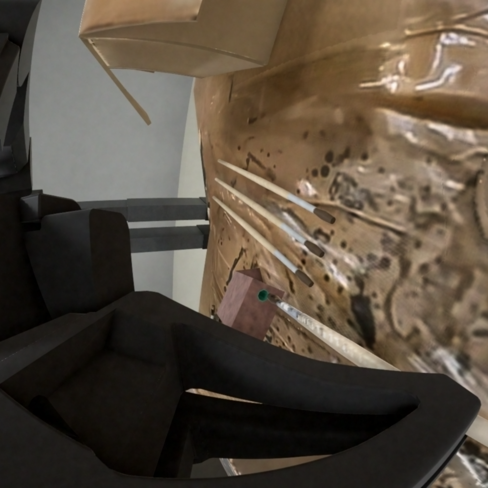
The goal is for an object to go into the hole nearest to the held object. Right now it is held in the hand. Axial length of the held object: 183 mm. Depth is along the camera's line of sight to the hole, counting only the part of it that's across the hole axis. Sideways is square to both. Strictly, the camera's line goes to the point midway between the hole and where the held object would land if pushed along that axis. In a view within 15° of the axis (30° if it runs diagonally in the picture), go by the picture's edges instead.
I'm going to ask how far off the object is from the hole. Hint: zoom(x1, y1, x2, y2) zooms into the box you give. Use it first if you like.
zoom(210, 240, 310, 340)
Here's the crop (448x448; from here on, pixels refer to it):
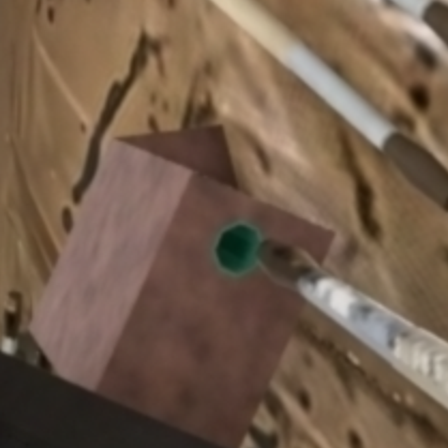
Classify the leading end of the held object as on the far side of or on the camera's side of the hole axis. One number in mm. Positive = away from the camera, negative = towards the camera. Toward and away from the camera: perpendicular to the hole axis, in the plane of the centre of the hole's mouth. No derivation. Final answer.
0
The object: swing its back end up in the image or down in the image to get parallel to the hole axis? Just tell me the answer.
Up
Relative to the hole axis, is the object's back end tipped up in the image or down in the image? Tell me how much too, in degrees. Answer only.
Down, 3 degrees
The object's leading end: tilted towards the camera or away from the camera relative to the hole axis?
Away
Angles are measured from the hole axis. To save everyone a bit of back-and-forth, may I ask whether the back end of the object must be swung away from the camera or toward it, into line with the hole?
Away
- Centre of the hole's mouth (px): [238, 248]
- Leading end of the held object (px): [269, 252]
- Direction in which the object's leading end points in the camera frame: [-0.23, -0.03, 0.97]
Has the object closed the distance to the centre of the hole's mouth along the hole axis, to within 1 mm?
No
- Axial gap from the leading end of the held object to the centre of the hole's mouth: 10 mm
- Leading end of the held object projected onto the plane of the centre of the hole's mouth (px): [244, 239]
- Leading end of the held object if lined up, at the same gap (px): [263, 262]
